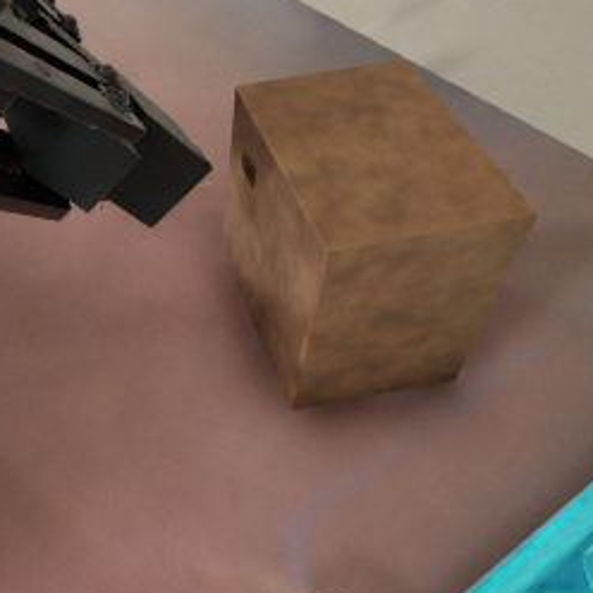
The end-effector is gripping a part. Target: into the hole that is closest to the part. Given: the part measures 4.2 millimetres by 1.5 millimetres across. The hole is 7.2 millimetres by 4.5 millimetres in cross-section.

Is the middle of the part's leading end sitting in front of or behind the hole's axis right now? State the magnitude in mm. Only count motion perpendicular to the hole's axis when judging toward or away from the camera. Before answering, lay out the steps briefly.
Leading end at (209, 175), hole at (248, 168)
Gap along the axis ≈ 7.5 mm
Pushed straight in, it lands at (249, 169)
Its miss has a component of 0.6 px toward the viewer
Scale that way ≈ 1.59 px/mm
Offset = 0.6 / 1.59 = 0.4 mm
Answer: 0.4 mm in front

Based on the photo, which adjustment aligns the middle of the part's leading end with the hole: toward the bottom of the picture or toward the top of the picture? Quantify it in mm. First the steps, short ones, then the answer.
Leading end at (209, 175), hole at (248, 168)
Gap along the axis ≈ 7.5 mm
Pushed straight in, it lands at (249, 169)
Its miss has a component of 0.6 px toward the bottom of the picture
Scale that way ≈ 5.43 px/mm
Offset = 0.6 / 5.43 = 0.1 mm
Answer: 0.1 mm up

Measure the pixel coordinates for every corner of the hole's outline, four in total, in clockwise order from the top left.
(243, 147), (255, 171), (253, 190), (241, 166)

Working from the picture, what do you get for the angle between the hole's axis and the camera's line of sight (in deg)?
73

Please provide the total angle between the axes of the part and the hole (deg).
6

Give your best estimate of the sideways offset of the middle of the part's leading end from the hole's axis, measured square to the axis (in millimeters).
0.4
